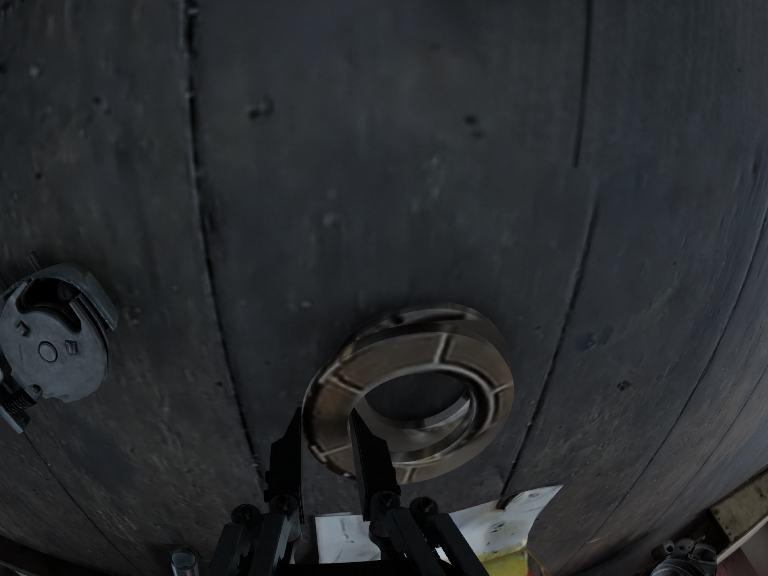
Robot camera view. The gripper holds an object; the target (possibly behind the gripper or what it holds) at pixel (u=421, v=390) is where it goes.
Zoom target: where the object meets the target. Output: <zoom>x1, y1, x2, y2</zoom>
<zoom>170, 160, 580, 570</zoom>
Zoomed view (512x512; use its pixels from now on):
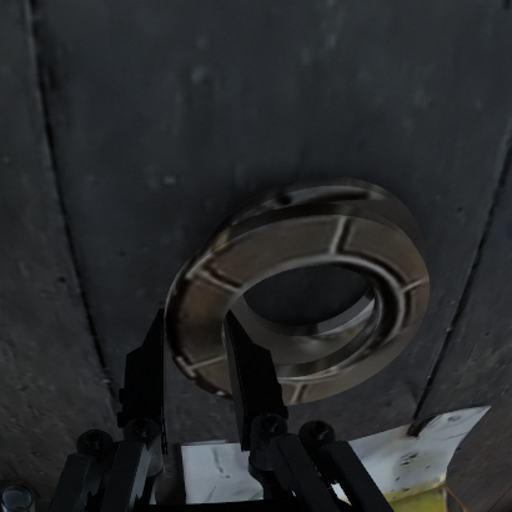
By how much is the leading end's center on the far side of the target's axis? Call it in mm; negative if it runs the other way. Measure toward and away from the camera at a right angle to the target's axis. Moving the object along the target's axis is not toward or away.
-8
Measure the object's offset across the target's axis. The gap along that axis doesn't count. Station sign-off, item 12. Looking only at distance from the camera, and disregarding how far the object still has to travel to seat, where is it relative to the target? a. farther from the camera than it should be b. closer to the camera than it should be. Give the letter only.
b
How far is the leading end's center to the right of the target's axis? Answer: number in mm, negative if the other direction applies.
-9
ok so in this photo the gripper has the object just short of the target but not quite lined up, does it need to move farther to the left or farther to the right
farther to the right
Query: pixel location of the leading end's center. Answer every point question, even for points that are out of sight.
(299, 315)
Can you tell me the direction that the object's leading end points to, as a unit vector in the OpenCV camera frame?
[-0.16, -0.46, 0.88]
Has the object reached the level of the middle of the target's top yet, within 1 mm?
No
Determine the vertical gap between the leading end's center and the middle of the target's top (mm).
20 mm
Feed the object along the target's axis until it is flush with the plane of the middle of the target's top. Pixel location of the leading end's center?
(289, 281)
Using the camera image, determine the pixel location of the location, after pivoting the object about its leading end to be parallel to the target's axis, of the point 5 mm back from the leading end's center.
(301, 324)
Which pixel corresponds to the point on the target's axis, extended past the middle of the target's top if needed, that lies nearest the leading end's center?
(326, 321)
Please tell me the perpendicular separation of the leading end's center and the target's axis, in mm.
13 mm
